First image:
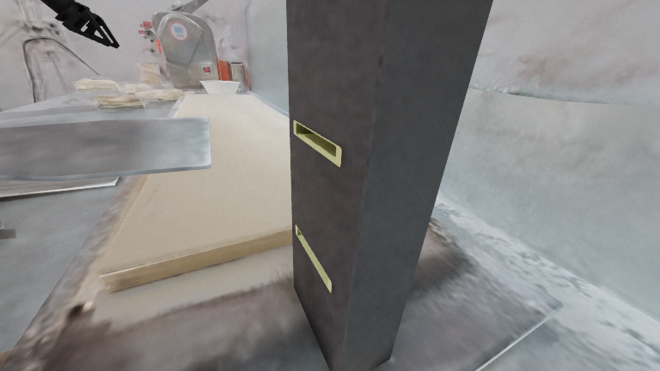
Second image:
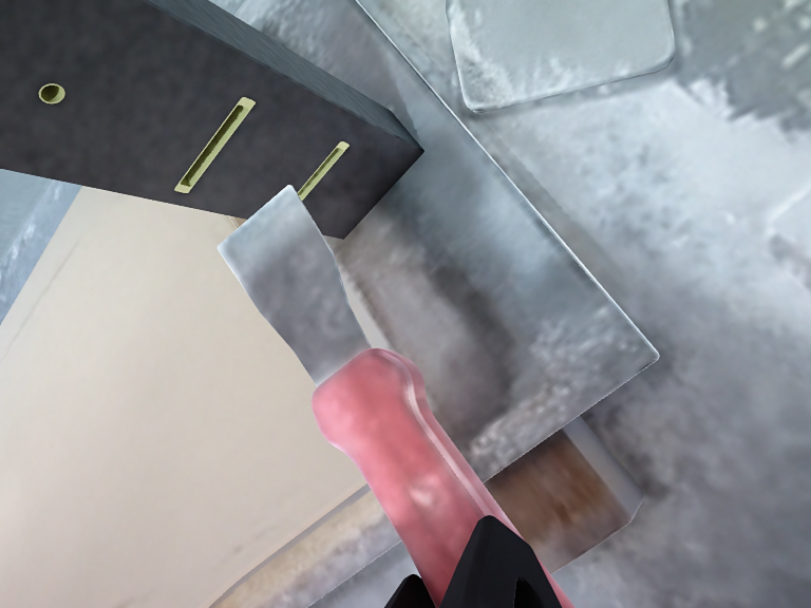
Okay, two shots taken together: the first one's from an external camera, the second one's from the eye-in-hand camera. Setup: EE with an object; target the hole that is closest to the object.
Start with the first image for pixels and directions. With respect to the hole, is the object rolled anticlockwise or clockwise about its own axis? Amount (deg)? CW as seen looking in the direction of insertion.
Clockwise, 11 degrees
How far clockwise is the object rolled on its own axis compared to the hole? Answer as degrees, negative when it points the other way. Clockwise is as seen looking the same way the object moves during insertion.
11
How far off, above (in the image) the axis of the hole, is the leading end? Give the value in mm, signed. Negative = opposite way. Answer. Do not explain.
3
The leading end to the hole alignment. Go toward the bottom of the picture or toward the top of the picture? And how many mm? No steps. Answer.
Down, 3 mm
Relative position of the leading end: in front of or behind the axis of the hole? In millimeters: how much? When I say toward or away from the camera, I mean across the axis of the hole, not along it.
0 mm
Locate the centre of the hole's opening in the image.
[312, 139]
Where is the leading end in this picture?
[211, 138]
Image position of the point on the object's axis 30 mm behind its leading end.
[61, 147]
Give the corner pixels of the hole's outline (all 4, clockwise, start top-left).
[295, 122], [336, 146], [335, 162], [296, 134]
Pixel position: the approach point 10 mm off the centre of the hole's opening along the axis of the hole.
[283, 141]
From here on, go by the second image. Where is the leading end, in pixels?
[252, 215]
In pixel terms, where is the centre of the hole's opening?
[213, 147]
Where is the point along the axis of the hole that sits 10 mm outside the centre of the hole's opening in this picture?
[228, 169]
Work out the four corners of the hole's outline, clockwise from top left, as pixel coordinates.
[238, 104], [249, 109], [191, 187], [179, 184]
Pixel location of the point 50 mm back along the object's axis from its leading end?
[339, 353]
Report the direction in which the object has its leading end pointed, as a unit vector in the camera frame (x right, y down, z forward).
[-0.54, -0.78, 0.33]
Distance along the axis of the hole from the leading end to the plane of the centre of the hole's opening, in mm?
30 mm
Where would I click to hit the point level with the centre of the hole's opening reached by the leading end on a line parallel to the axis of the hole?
[206, 146]
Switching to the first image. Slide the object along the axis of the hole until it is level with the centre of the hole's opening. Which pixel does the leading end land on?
[312, 131]
